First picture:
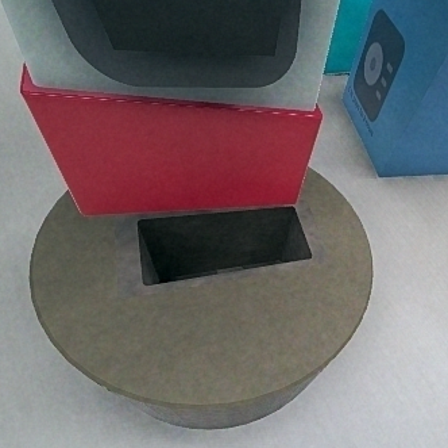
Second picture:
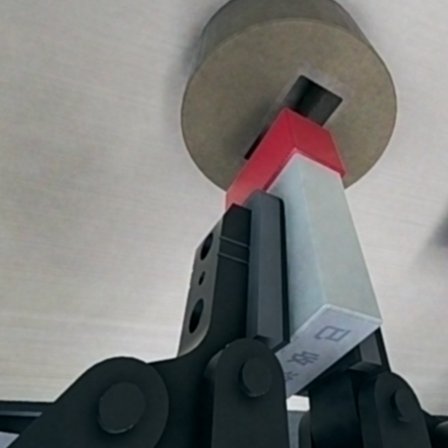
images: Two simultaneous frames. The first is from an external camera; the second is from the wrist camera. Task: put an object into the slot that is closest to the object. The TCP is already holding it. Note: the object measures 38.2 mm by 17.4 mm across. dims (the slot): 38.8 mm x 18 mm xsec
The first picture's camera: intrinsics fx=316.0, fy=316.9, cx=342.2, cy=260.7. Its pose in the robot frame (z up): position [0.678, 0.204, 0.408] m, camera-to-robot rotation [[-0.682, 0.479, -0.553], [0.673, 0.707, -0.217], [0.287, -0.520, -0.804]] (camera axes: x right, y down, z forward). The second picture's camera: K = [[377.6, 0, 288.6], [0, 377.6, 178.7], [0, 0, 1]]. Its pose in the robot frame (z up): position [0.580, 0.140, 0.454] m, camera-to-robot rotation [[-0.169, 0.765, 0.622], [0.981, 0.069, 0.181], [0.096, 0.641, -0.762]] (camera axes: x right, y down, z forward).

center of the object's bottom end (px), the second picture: (275, 164)
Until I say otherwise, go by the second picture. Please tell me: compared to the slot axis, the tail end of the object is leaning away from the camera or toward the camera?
toward
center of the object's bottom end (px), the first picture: (197, 177)
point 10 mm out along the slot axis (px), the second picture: (294, 146)
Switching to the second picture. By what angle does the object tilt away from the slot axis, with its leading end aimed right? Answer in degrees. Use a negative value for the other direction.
-1
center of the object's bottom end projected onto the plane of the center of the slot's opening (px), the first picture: (203, 228)
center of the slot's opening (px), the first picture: (229, 240)
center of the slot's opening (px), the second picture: (291, 130)
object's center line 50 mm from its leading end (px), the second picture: (294, 294)
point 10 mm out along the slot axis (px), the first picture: (229, 214)
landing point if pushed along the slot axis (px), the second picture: (272, 135)
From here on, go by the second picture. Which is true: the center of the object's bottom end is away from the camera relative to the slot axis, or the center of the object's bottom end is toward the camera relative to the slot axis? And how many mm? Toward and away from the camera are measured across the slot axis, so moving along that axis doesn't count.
away, 1.3 mm
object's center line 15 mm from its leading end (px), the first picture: (194, 111)
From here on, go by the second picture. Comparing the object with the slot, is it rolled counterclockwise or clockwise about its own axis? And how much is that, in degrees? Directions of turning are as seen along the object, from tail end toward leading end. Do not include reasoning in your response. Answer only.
0°
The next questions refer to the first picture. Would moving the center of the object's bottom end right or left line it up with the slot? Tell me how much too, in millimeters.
right, 6.0 mm
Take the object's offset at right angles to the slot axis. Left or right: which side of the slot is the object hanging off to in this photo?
left
